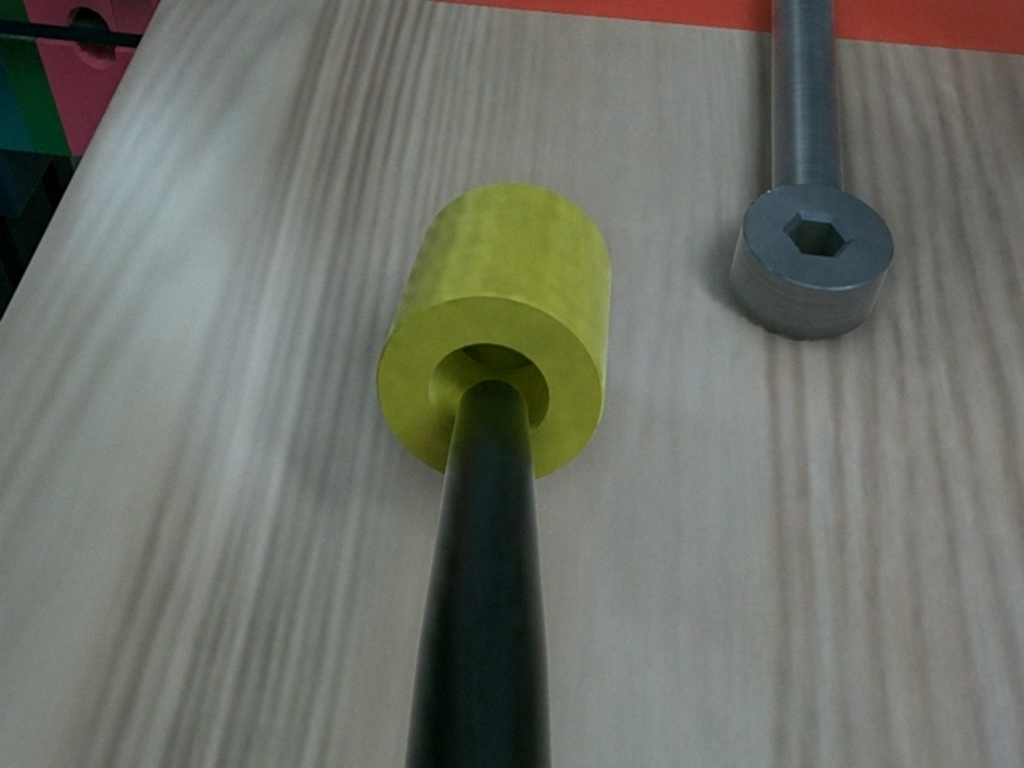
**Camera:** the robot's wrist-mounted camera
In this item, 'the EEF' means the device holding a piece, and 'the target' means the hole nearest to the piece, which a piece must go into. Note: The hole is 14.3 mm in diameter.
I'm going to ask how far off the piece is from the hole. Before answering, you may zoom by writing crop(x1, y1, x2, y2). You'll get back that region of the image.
crop(360, 300, 650, 590)
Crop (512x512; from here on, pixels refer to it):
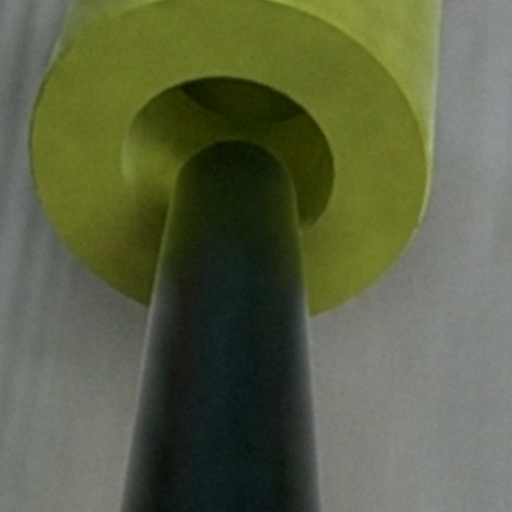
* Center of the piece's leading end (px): (234, 179)
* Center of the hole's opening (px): (227, 168)
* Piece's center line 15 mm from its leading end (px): (229, 302)
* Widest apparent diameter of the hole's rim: 214 px
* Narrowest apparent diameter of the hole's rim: 176 px
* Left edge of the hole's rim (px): (121, 147)
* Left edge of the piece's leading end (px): (177, 170)
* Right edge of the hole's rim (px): (333, 190)
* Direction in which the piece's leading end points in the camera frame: [0.01, -0.48, 0.88]

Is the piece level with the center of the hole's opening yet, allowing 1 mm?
Yes
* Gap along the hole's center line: 0.4 mm
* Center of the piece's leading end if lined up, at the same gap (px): (226, 172)
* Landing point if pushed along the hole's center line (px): (235, 176)

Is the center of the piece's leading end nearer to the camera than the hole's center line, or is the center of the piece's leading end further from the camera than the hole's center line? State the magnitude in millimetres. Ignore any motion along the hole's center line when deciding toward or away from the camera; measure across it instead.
Further, 0.5 mm

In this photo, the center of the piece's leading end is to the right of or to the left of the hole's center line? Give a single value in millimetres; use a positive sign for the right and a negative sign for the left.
0.6

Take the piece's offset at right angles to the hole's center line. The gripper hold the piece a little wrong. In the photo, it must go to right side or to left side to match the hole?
Left side

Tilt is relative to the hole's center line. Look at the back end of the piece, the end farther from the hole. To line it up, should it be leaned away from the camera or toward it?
Away

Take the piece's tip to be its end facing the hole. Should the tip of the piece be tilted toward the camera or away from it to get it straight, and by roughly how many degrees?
Toward the camera, 5°
